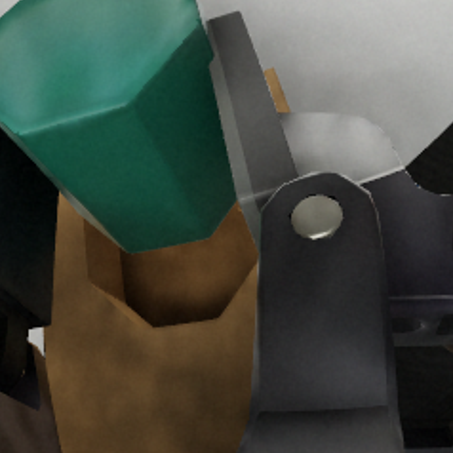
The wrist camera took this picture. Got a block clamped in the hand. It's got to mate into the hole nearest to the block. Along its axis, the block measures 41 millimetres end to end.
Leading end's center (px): x=158, y=169
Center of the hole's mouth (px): x=163, y=238
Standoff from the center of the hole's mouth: 12 mm
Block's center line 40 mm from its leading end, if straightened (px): x=81, y=48
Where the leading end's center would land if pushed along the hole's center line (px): x=173, y=192
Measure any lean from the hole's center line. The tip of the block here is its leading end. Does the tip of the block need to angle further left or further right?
Further left
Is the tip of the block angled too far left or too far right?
Too far right
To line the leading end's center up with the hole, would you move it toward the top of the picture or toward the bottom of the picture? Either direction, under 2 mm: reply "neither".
Down
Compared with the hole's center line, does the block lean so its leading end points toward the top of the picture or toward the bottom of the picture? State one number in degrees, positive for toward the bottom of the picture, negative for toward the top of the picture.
+7
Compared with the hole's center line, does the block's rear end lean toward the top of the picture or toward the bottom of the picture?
Up
